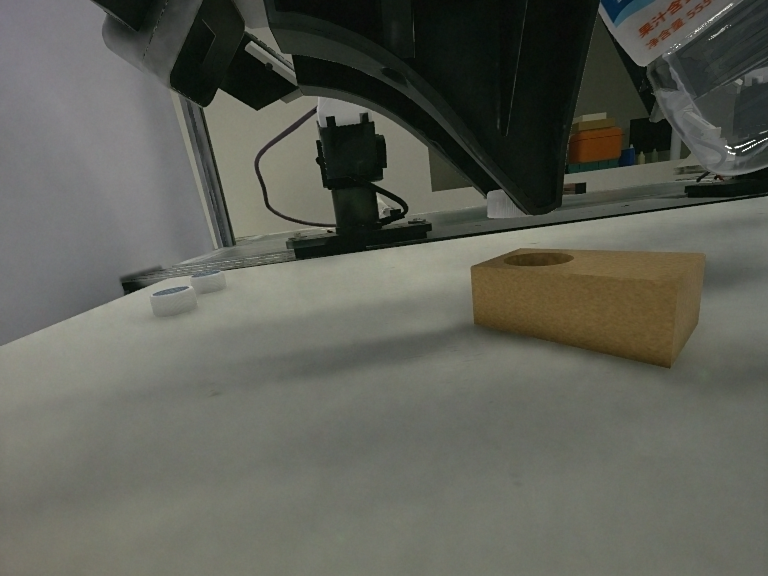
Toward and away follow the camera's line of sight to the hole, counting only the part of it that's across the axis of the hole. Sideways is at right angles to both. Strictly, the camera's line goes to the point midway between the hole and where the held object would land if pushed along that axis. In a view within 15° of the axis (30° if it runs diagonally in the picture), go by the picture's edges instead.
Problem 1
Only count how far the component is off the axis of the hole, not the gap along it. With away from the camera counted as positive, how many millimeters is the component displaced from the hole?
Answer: 7.3 mm

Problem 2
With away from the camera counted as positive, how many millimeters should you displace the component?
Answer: -7.3 mm

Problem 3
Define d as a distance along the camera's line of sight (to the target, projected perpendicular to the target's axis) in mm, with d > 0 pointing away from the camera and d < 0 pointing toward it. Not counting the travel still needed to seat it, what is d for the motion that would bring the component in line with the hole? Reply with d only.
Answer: -7.3

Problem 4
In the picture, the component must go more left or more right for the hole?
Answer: More right
